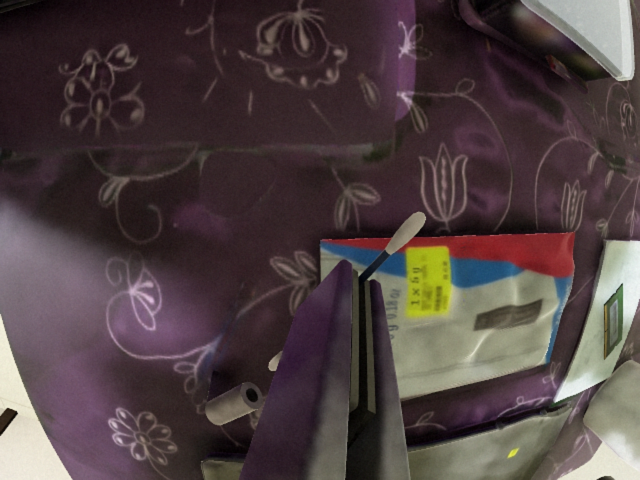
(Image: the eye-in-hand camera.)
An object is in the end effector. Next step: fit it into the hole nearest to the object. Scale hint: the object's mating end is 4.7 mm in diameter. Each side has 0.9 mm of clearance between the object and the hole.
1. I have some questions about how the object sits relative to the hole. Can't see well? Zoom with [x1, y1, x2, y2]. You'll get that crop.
[210, 330, 310, 430]
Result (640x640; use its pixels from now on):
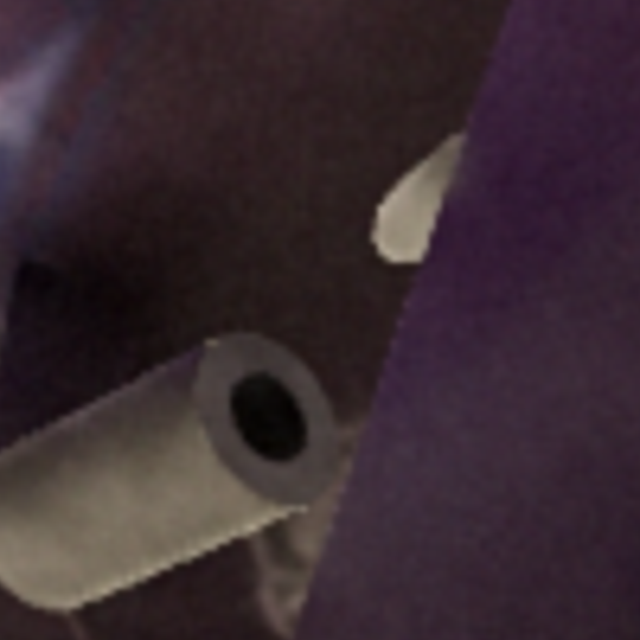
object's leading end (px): (388, 247)
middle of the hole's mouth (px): (268, 417)
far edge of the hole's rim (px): (297, 401)
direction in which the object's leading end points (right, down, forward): [-0.58, 0.70, 0.41]
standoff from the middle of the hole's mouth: 14.8 mm
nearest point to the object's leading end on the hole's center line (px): (430, 334)
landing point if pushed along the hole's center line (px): (230, 334)
